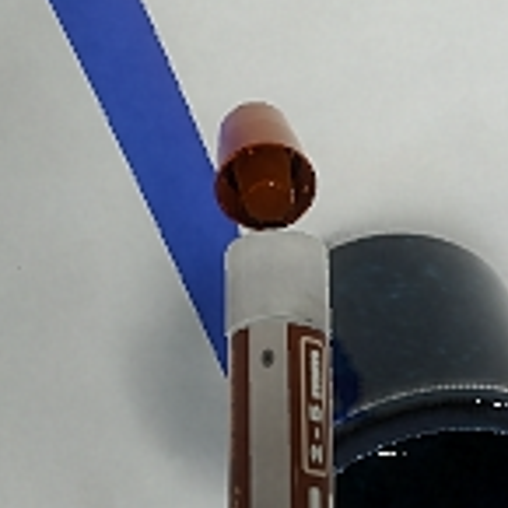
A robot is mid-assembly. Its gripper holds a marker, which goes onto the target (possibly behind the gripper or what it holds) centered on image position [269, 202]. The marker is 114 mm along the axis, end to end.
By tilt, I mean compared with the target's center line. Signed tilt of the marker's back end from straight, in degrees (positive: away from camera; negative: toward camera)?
+31°

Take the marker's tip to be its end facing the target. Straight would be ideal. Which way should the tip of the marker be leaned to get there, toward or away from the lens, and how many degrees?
Away from the lens, 31°

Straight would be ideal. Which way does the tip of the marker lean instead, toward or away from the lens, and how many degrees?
Toward the lens, 31°

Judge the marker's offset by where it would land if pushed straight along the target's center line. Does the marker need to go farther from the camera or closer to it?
Closer to the camera, by 6.8 mm.

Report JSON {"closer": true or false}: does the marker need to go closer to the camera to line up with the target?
{"closer": true}

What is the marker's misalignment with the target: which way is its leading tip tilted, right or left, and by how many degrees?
Right, 8 degrees
